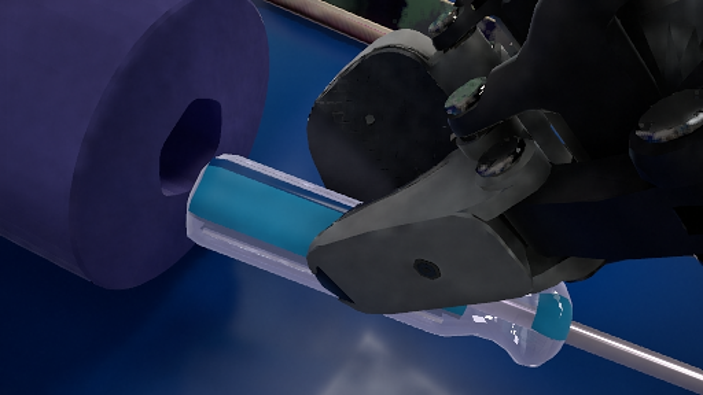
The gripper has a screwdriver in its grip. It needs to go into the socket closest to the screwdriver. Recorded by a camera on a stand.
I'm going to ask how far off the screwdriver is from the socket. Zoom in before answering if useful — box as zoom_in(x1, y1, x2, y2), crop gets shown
zoom_in(30, 40, 360, 370)
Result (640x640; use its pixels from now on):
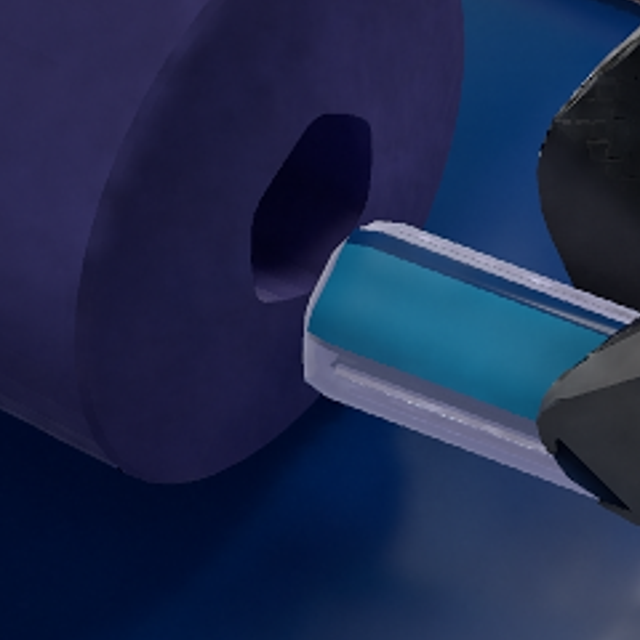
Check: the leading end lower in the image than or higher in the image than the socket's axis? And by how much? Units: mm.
8.7 mm lower
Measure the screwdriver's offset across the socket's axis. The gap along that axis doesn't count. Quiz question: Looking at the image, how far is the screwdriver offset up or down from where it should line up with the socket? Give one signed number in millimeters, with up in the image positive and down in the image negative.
-8.7 mm
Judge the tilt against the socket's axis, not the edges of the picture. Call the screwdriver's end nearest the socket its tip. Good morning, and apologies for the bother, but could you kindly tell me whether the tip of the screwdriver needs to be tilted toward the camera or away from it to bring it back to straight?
Away
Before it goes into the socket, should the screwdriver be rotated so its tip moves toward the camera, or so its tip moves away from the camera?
It should be rotated so its tip moves away from the camera.
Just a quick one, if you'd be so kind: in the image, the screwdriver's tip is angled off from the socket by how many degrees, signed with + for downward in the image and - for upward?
+4°
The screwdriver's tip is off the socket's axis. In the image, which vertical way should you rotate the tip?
Up
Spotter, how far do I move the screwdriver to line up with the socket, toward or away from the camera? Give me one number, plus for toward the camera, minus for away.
+5.4 mm
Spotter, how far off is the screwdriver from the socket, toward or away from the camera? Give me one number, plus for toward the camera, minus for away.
-5.4 mm
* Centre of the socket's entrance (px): (315, 208)
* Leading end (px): (328, 294)
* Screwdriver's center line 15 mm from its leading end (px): (444, 338)
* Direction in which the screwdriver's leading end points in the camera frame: [-0.94, -0.35, 0.01]
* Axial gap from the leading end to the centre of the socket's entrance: 3.7 mm
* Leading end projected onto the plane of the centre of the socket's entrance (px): (302, 282)
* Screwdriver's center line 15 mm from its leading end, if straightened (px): (437, 345)
